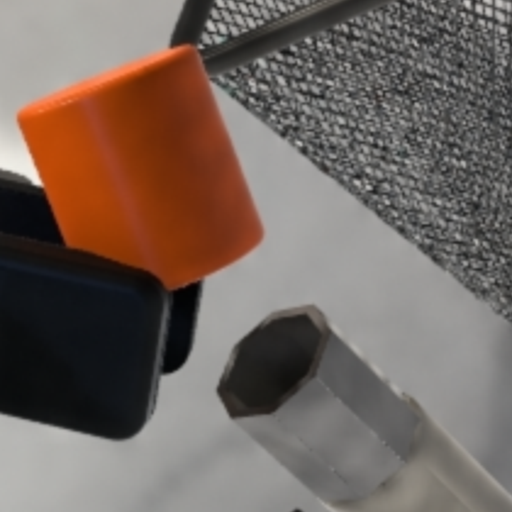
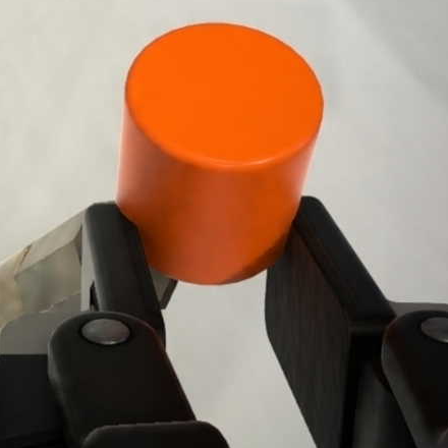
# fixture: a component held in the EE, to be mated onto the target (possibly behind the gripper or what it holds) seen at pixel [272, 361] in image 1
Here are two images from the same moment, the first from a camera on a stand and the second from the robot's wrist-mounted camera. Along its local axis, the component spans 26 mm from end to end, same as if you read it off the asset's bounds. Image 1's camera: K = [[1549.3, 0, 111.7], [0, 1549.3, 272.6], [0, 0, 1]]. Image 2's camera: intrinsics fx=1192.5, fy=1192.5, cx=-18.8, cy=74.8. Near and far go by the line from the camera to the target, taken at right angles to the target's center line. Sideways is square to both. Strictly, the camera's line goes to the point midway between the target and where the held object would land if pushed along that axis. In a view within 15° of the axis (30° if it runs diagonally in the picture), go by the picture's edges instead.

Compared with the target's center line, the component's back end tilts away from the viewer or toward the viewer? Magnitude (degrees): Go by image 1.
away, 18°
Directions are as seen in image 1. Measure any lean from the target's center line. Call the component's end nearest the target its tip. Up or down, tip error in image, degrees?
Down 24°
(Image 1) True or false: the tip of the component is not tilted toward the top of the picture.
True
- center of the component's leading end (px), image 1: x=178, y=270
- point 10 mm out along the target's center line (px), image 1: x=226, y=317
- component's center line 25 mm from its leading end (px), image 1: x=108, y=88
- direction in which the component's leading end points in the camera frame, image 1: [0.36, 0.92, 0.17]
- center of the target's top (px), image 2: x=130, y=255
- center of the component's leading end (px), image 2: x=202, y=214
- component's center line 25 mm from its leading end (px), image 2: x=222, y=96
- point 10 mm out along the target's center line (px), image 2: x=164, y=235
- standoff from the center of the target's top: 20.1 mm
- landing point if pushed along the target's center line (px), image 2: x=129, y=256
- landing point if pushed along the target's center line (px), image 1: x=271, y=361
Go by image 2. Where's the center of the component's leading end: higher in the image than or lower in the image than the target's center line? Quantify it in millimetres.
0.0 mm
